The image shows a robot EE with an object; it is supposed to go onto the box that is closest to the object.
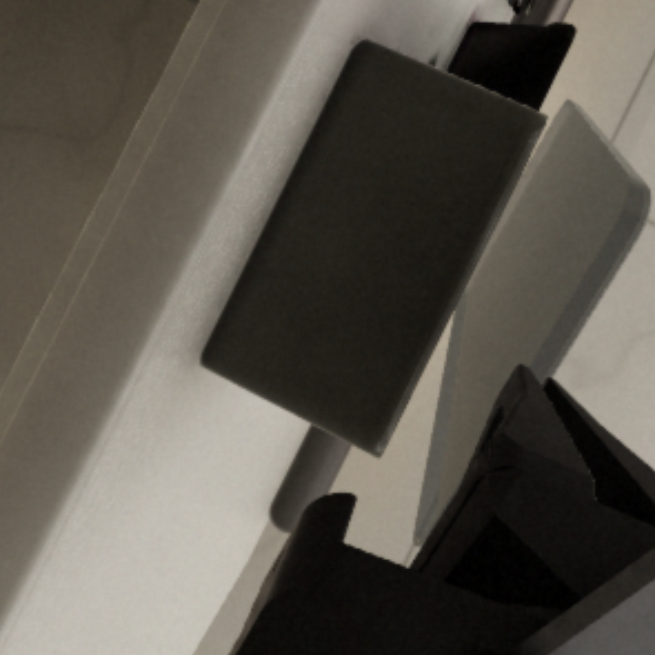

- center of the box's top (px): [477, 236]
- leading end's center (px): [513, 254]
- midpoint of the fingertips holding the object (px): [527, 388]
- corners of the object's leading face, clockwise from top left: [566, 95], [638, 187], [406, 568], [459, 283]
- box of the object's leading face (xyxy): [406, 95, 638, 568]
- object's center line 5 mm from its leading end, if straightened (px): [522, 259]
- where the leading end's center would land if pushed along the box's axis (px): [478, 238]
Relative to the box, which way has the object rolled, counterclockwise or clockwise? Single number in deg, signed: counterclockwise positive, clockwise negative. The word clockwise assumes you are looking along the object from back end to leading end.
9
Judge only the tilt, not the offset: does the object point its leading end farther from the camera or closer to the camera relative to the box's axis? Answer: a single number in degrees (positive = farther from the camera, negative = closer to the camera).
-5
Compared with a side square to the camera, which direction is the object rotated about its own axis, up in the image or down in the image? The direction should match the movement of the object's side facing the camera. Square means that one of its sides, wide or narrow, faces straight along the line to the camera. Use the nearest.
down
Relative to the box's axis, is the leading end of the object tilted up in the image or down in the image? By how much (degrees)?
up, 1 degree
